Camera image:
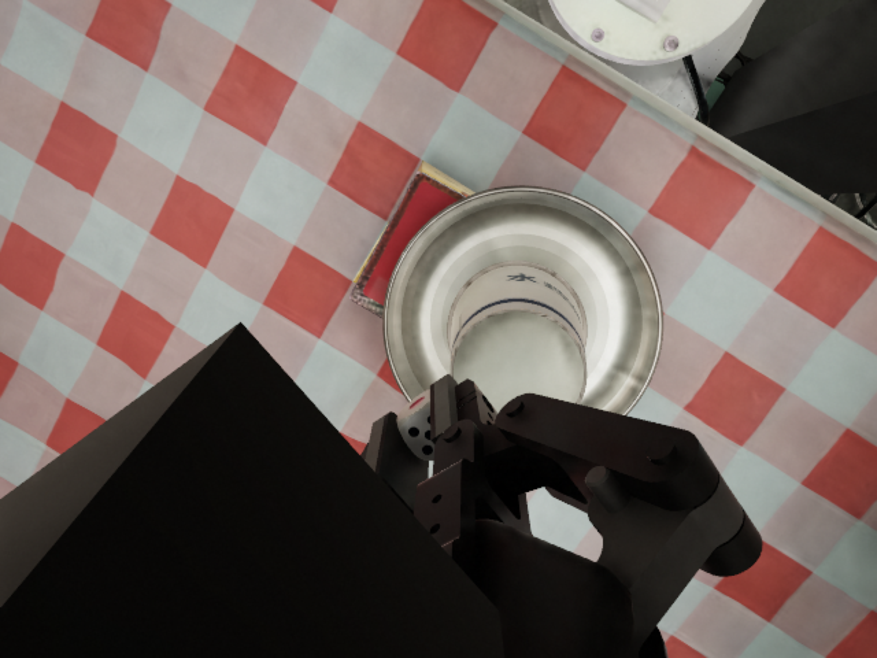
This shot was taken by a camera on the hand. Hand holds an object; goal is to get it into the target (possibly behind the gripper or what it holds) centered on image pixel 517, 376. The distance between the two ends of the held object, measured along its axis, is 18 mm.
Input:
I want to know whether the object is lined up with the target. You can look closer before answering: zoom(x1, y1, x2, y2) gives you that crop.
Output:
zoom(220, 188, 690, 658)
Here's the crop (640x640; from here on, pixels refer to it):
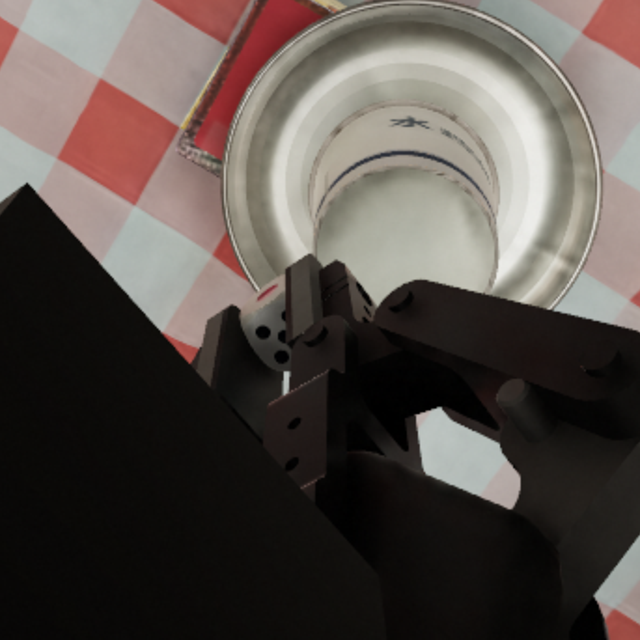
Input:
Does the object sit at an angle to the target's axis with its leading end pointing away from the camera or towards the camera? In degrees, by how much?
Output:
towards, 3°
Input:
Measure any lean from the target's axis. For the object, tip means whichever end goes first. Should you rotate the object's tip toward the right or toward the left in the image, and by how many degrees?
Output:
Toward the right, 3°
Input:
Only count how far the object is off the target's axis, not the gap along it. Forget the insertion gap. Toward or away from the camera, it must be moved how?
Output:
Toward the camera
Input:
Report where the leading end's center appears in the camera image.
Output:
[291, 307]
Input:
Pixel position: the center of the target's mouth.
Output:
[403, 256]
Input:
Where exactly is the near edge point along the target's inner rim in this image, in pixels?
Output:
[420, 169]
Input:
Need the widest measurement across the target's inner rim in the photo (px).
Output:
178 px
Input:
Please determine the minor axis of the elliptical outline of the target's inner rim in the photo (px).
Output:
171 px
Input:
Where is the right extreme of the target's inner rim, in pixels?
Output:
[493, 273]
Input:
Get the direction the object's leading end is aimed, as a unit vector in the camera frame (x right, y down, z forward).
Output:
[0.08, -0.26, 0.96]
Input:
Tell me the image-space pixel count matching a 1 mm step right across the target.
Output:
3.6
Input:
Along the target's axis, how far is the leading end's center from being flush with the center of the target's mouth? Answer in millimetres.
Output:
30.9 mm
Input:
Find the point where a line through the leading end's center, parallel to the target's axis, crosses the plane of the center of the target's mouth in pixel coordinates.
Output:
[304, 272]
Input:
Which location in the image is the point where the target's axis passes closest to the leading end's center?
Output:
[404, 290]
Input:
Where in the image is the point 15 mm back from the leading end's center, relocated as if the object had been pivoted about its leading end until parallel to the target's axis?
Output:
[283, 328]
